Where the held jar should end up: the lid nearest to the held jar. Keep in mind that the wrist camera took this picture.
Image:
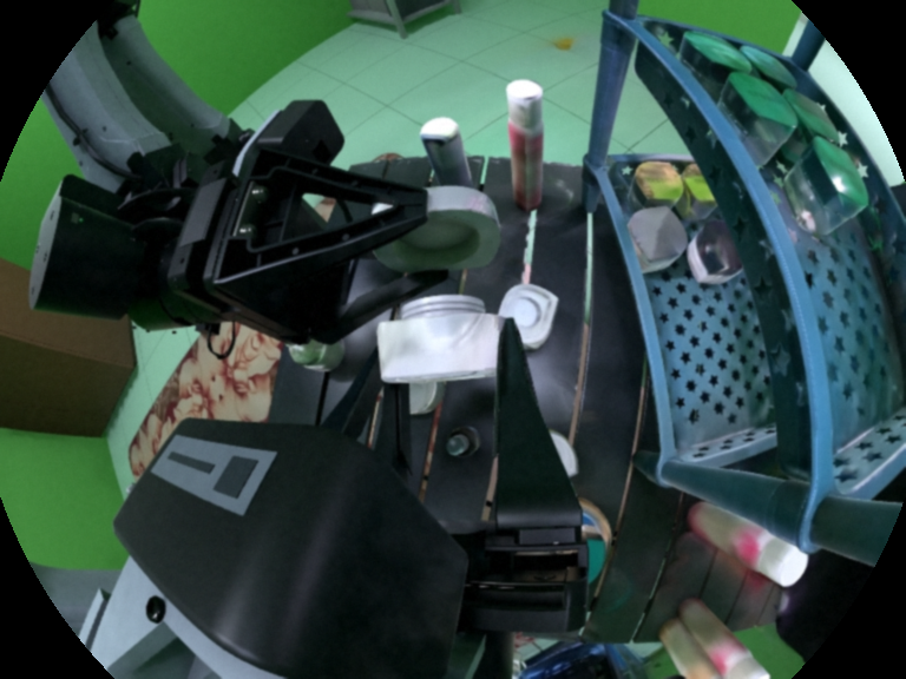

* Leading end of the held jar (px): [442, 308]
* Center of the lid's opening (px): [436, 245]
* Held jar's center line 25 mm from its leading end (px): [447, 366]
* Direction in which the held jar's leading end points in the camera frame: [-0.08, -0.98, 0.18]
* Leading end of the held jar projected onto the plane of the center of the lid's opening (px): [438, 259]
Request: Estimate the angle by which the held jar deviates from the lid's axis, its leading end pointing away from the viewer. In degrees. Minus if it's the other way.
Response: -5
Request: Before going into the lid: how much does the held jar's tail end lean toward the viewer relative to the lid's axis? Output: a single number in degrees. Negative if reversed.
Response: -5
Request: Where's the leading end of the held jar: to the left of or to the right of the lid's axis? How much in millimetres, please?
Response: 0 mm
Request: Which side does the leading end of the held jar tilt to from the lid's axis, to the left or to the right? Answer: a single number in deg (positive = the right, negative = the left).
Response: 0
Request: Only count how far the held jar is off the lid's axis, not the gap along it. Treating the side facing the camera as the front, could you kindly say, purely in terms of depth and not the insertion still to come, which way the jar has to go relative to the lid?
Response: Toward the front
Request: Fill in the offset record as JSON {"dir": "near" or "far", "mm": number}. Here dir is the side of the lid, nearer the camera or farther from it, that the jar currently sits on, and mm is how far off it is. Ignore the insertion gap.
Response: {"dir": "far", "mm": 11}
